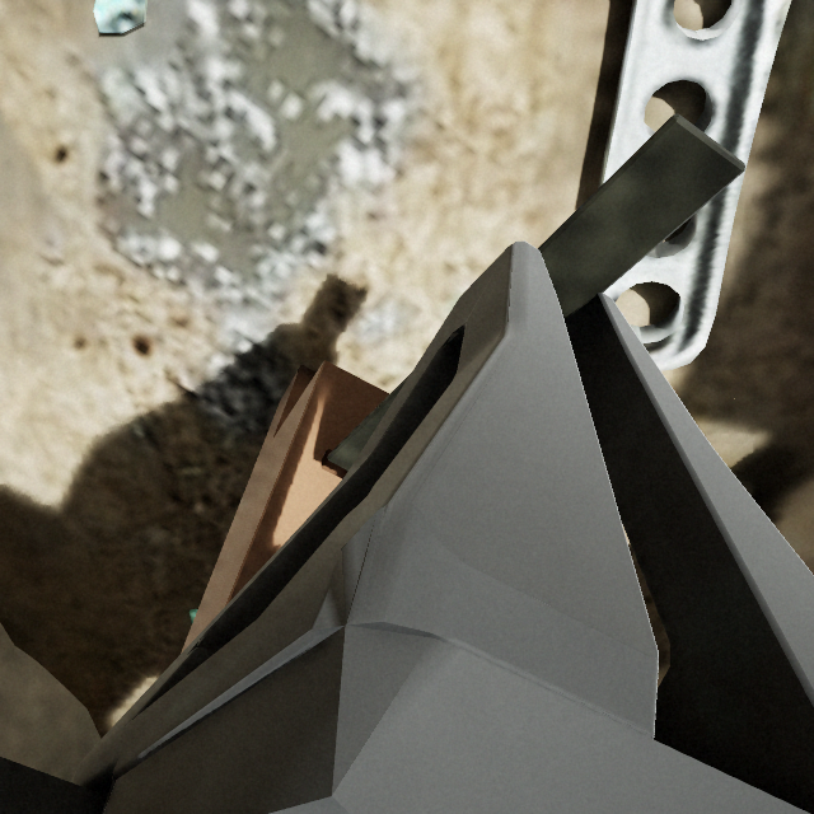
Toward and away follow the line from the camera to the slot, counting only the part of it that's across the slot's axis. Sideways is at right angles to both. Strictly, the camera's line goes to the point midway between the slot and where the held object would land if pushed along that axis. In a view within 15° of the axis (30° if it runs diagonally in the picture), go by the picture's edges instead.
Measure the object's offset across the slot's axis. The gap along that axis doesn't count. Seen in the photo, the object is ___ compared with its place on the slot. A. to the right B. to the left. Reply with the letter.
B
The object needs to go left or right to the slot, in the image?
Right
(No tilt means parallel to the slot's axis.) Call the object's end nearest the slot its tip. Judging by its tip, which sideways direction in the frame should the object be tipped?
Right
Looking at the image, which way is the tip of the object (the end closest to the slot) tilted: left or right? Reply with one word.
left
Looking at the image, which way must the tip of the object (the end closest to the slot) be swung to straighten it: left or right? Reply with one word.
right
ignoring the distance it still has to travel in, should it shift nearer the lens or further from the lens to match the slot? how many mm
further from the lens, 6 mm
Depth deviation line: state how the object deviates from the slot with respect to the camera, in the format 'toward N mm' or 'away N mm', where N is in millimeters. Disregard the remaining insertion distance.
toward 6 mm
